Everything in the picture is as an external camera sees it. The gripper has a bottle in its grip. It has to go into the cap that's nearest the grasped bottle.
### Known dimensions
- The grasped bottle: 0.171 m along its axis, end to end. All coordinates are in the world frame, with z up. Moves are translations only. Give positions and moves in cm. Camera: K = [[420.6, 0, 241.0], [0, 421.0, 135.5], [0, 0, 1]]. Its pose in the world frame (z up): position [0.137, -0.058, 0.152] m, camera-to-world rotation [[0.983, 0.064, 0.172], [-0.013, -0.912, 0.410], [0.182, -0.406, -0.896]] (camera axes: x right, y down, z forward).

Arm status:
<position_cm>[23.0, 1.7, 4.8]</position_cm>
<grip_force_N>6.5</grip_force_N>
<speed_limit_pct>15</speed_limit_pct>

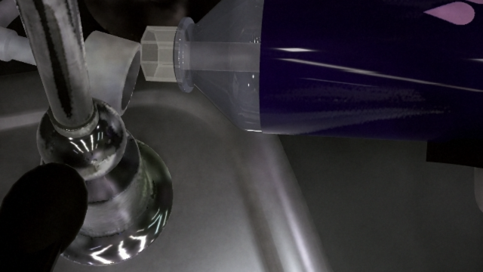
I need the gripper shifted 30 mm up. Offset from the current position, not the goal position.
[0.0, 0.0, 3.0]
